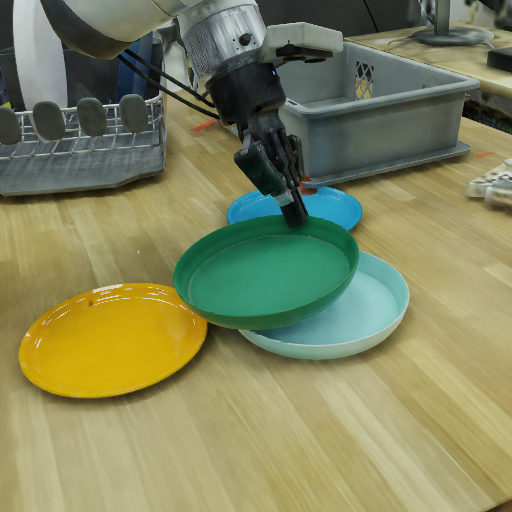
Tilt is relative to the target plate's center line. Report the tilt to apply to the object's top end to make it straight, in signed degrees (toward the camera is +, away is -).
-2°
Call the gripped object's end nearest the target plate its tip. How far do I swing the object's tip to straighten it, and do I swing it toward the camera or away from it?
2°, toward the camera
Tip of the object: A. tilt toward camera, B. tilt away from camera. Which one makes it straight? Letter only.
A
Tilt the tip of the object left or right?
Left
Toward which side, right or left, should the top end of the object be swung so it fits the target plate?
right
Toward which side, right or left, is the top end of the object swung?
left
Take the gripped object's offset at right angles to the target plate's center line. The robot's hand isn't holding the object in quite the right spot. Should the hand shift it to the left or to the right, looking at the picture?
It should shift it to the right.
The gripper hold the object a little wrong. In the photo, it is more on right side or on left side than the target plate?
Left side
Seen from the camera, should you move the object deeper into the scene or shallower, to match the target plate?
Shallower
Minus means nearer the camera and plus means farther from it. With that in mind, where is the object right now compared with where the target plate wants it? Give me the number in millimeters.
+4.4 mm
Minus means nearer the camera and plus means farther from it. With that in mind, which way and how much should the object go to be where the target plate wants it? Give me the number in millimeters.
-4.4 mm
